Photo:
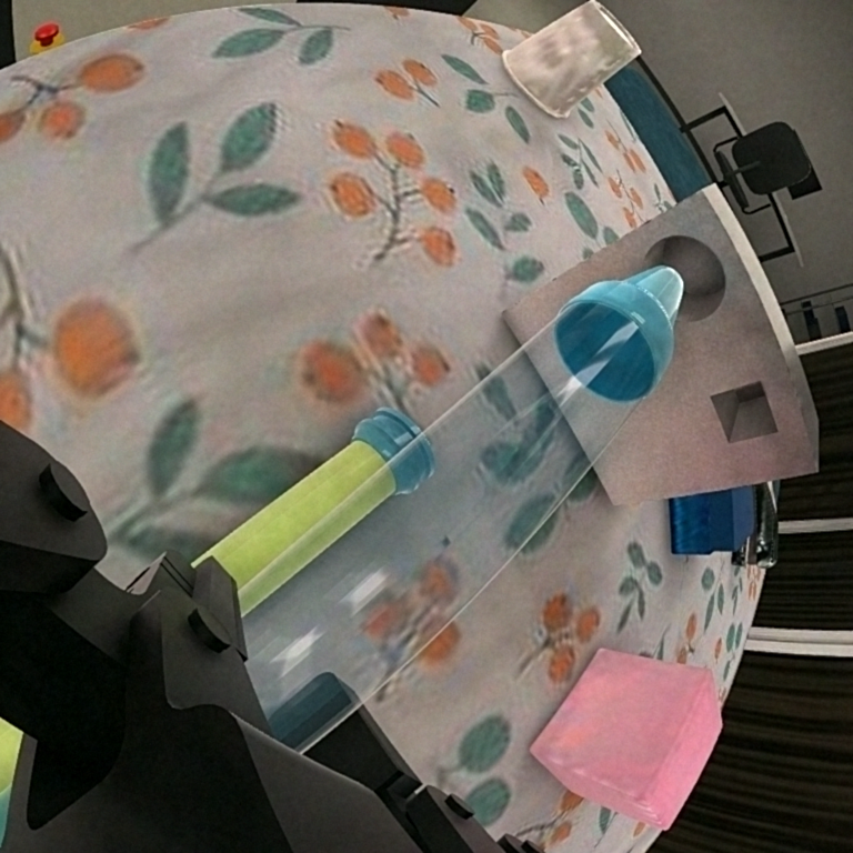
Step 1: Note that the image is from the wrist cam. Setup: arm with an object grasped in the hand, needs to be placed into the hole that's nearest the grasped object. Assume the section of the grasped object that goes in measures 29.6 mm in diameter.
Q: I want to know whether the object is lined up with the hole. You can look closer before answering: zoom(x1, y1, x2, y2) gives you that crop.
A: zoom(460, 160, 790, 490)
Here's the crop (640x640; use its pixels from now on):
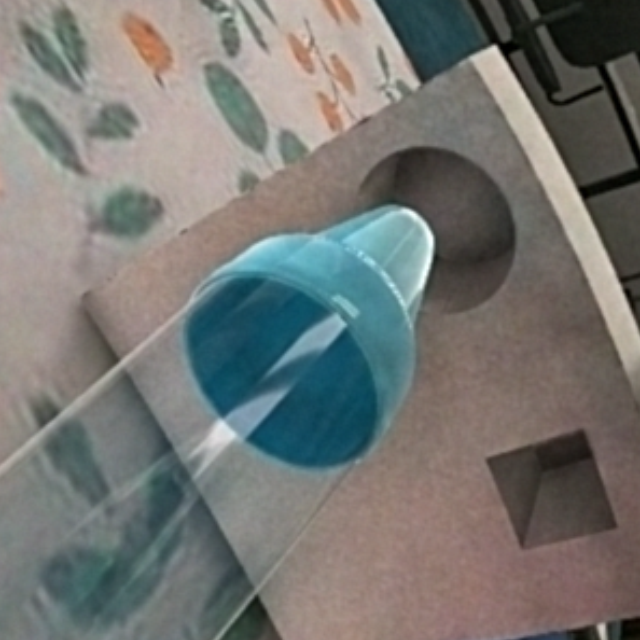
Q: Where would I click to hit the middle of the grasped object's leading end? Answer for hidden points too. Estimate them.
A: (401, 238)
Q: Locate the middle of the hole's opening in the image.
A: (433, 232)
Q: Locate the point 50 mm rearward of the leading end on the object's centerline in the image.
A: (261, 394)
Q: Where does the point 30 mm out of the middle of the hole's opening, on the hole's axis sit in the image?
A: (394, 282)
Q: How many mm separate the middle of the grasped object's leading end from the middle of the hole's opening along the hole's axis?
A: 13.4 mm
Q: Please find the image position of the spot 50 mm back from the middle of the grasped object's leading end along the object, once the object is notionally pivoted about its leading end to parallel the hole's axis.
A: (303, 348)
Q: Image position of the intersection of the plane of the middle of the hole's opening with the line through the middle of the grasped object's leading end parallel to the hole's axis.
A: (418, 219)
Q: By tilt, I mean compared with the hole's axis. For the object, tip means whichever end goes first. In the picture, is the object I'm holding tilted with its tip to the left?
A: No
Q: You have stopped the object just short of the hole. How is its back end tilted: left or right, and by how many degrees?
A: Left, 4°
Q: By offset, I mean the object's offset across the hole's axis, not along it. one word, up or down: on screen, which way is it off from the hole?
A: up
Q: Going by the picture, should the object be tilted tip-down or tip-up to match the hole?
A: tip-down
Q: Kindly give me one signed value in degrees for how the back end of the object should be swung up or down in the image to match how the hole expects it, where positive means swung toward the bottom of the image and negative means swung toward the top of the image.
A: -11°
